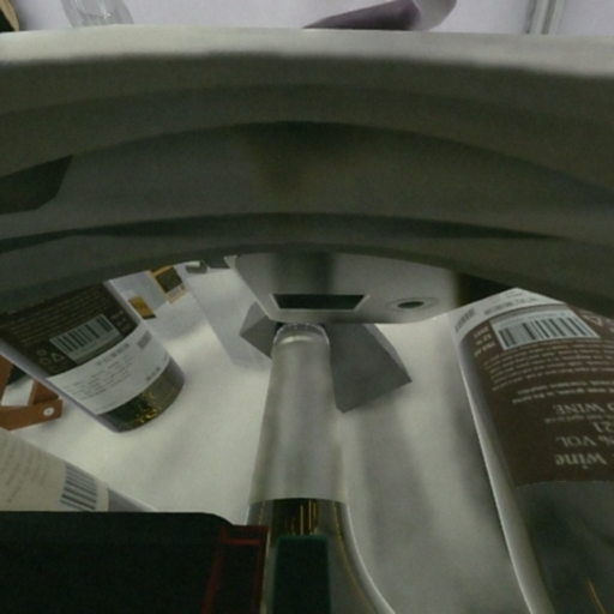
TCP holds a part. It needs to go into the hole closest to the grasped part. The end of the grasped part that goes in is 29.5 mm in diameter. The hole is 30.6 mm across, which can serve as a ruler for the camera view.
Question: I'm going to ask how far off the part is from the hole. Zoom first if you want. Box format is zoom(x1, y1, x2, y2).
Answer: zoom(150, 260, 420, 530)
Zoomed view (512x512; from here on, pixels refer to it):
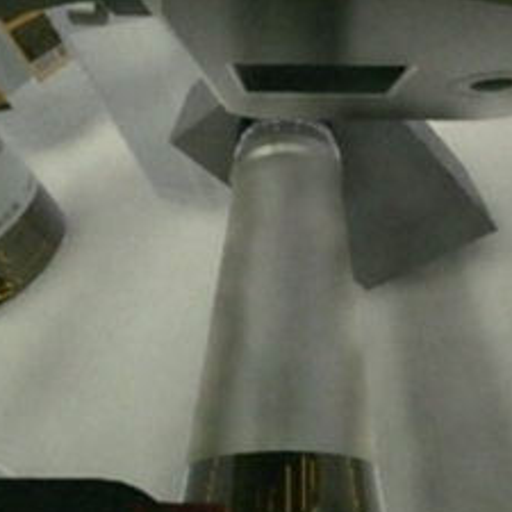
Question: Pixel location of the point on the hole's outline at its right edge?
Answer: (338, 140)
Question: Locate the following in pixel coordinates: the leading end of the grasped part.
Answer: (287, 146)
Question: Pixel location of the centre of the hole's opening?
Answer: (286, 140)
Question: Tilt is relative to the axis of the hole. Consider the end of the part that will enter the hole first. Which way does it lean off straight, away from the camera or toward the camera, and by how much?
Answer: Toward the camera, 6°
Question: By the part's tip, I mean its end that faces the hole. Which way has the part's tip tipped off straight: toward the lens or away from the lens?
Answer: Toward the lens, by 6°.
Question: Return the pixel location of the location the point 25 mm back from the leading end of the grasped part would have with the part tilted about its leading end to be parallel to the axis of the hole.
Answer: (287, 216)
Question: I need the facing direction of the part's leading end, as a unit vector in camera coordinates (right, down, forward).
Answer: [-0.01, -0.61, 0.79]
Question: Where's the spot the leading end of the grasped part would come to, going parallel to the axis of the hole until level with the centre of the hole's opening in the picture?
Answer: (287, 140)
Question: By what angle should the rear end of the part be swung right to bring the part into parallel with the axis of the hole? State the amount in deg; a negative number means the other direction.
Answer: 1
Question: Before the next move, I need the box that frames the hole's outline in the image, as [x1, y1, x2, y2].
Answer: [234, 97, 338, 178]
